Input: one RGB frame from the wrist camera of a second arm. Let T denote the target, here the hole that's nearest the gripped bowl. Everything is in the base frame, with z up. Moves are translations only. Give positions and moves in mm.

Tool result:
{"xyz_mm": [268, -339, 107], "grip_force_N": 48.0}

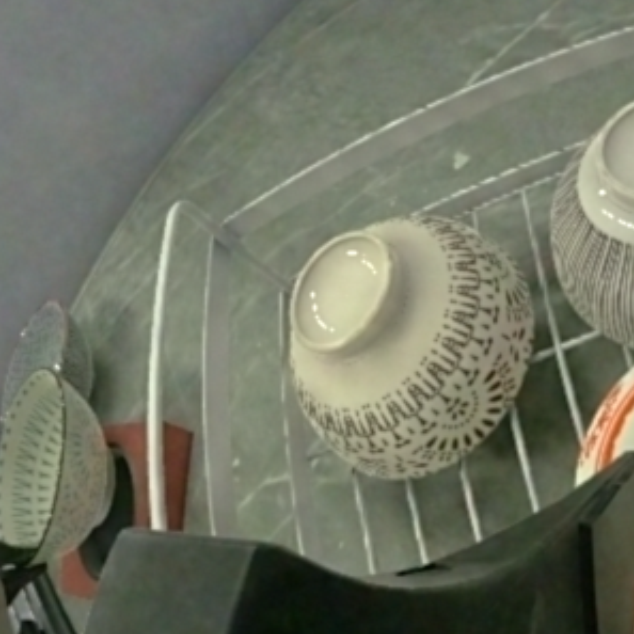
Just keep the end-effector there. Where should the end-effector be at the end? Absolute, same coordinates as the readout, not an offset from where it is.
[268, -339, 107]

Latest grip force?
48.0 N
